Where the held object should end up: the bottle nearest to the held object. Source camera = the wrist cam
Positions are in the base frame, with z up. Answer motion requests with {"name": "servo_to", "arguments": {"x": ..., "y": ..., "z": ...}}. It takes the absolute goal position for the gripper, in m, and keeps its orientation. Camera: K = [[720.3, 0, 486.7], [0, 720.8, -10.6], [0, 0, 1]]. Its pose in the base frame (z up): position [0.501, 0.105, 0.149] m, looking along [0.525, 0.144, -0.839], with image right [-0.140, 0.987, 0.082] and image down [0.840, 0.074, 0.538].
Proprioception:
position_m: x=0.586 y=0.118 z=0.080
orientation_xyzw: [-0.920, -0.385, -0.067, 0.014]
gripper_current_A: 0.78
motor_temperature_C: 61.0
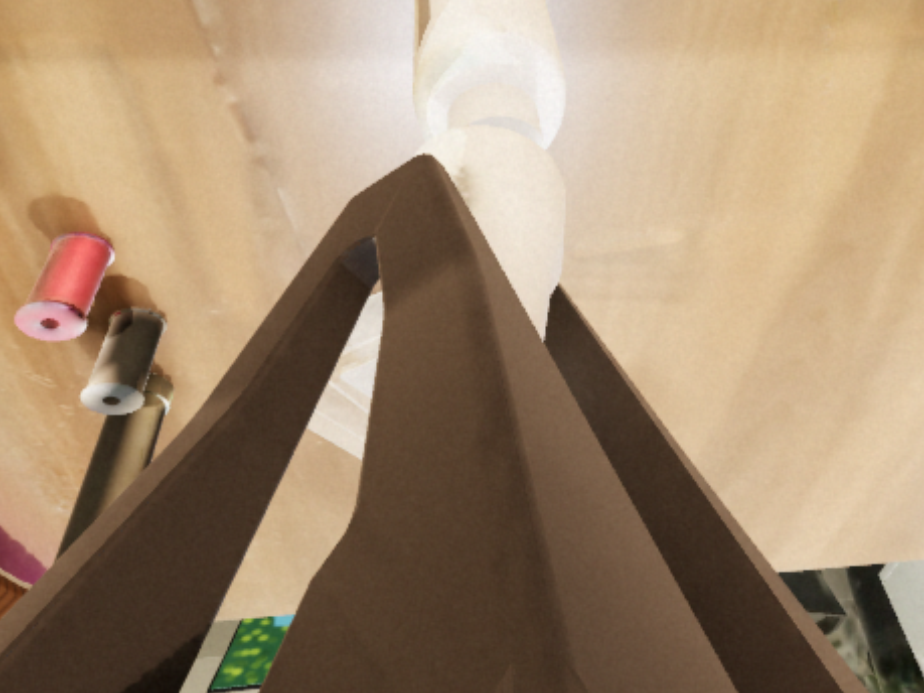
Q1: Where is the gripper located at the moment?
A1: x=0.586 y=0.118 z=0.080
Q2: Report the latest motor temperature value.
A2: 61.0 C
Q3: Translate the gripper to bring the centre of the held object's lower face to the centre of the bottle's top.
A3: {"name": "servo_to", "arguments": {"x": 0.588, "y": 0.121, "z": 0.071}}
